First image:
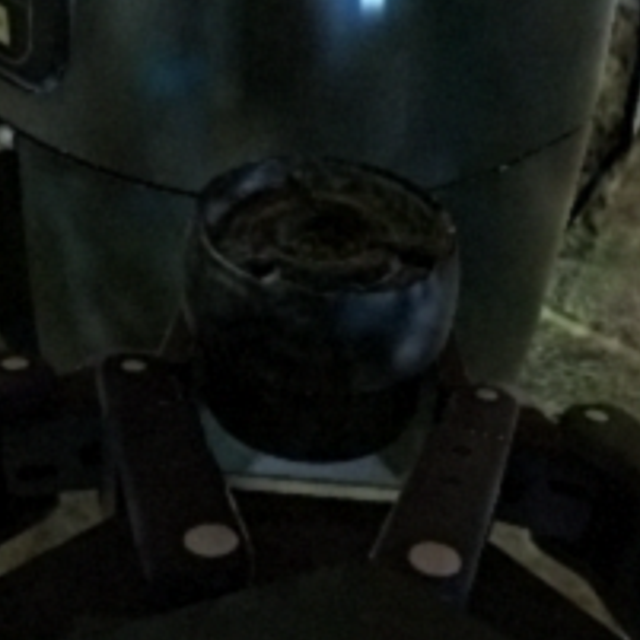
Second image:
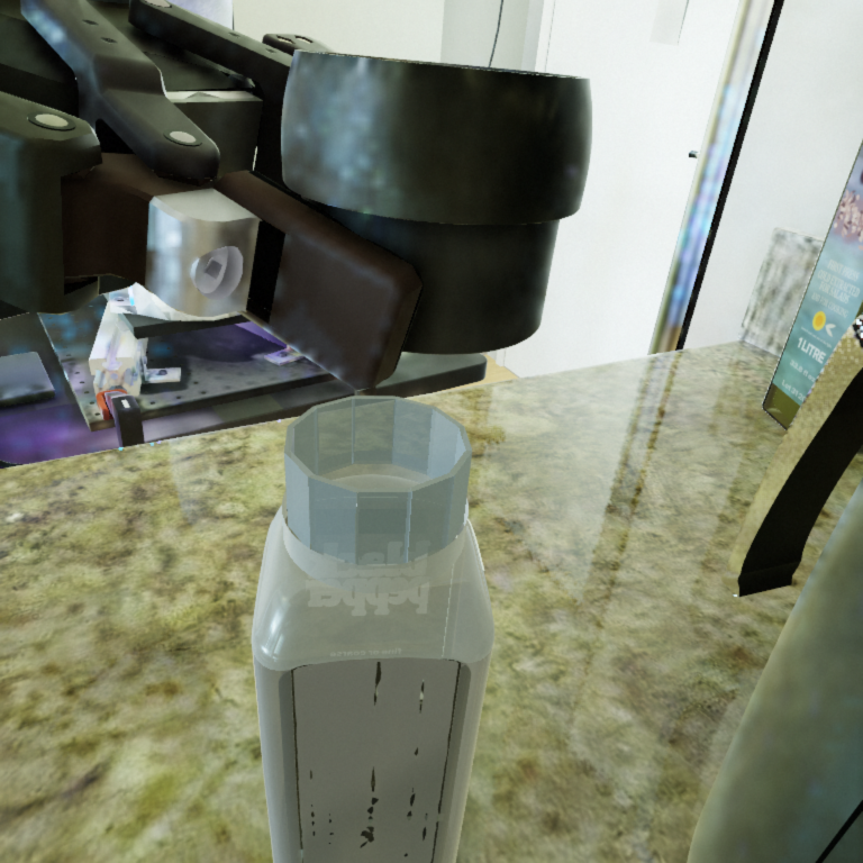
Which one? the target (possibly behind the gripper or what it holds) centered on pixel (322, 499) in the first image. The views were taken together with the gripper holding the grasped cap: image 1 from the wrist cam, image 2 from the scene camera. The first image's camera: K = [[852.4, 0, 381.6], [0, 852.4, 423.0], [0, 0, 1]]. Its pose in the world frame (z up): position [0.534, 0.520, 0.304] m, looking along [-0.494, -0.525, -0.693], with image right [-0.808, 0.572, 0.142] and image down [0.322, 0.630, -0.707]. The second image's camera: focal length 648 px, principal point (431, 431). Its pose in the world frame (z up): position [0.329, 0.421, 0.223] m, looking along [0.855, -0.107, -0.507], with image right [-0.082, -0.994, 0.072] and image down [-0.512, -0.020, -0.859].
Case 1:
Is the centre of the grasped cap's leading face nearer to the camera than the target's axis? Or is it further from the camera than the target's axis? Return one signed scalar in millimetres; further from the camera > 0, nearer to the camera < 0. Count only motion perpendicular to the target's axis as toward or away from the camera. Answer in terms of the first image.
5.5
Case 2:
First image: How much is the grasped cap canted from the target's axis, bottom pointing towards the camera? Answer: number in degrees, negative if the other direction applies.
0
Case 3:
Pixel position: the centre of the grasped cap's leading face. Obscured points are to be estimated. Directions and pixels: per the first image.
(312, 388)
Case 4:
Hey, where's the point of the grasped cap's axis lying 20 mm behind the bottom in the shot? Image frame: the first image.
(319, 315)
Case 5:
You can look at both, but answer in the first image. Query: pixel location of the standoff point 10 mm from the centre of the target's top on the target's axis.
(326, 471)
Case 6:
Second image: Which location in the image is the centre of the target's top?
(378, 438)
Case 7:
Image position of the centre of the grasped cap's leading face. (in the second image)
(422, 307)
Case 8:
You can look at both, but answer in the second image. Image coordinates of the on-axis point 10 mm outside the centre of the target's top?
(380, 398)
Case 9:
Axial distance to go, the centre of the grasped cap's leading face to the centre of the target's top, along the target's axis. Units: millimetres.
29.9 mm
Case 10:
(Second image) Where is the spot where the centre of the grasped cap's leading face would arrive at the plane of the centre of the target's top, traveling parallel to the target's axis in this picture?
(413, 436)
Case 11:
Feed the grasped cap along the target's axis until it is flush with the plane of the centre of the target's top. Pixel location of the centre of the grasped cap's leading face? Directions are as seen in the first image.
(301, 479)
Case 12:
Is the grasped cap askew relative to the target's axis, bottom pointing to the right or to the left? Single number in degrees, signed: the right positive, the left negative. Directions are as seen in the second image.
-1
